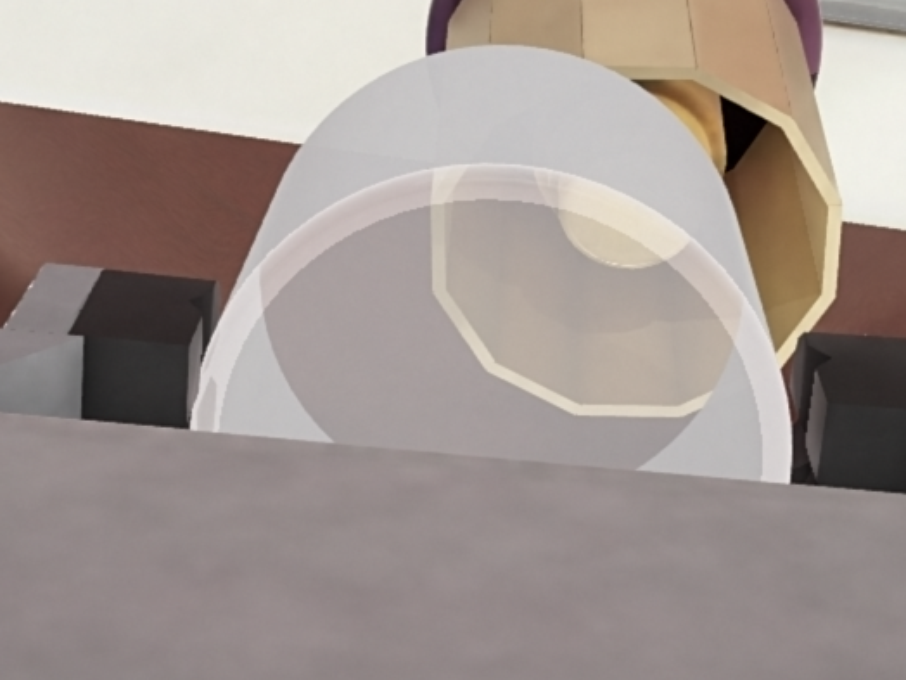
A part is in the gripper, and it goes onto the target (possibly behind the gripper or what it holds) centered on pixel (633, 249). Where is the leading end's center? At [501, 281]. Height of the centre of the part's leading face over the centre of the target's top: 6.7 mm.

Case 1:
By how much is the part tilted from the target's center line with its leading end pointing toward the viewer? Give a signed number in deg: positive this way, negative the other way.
-14
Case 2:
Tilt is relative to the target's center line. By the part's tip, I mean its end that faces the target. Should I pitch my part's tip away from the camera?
No.
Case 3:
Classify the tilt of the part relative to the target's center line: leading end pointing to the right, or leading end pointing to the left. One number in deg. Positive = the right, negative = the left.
-1
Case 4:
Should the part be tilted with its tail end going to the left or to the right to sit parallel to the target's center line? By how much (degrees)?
Left, 1 deg
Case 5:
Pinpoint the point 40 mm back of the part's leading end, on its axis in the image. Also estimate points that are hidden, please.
[497, 434]
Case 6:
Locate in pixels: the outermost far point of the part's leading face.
[507, 507]
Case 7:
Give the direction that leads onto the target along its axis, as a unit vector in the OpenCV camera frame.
[0.05, -0.44, 0.90]
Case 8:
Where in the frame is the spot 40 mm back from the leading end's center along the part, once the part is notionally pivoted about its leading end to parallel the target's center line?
[491, 536]
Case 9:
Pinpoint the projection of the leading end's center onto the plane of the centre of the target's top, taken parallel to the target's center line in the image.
[502, 246]
